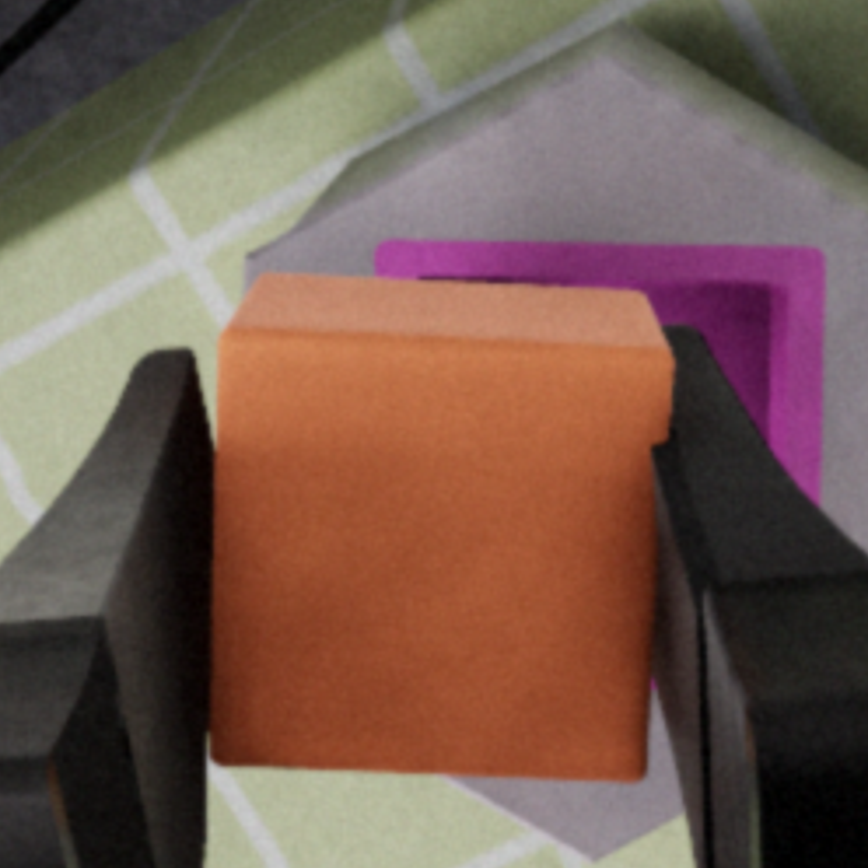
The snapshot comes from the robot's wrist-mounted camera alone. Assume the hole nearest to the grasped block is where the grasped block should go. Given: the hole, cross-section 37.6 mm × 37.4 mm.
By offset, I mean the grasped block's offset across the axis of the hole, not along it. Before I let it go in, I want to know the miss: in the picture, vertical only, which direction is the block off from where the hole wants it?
Up

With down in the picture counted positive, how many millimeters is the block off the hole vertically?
-1.7 mm

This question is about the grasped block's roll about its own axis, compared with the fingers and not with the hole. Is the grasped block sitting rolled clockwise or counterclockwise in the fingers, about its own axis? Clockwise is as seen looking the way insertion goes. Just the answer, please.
clockwise

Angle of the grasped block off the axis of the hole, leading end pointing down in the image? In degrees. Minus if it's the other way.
-5.9

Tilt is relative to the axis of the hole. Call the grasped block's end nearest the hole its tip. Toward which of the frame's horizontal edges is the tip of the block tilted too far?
Toward the top edge
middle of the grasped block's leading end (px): (445, 471)
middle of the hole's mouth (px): (598, 468)
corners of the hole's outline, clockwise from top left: (411, 276), (791, 282), (780, 655), (407, 651)
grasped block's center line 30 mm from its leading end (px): (441, 546)
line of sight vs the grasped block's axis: 11.7 degrees
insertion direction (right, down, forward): [-0.04, -0.13, 0.99]
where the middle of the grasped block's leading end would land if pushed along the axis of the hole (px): (447, 451)
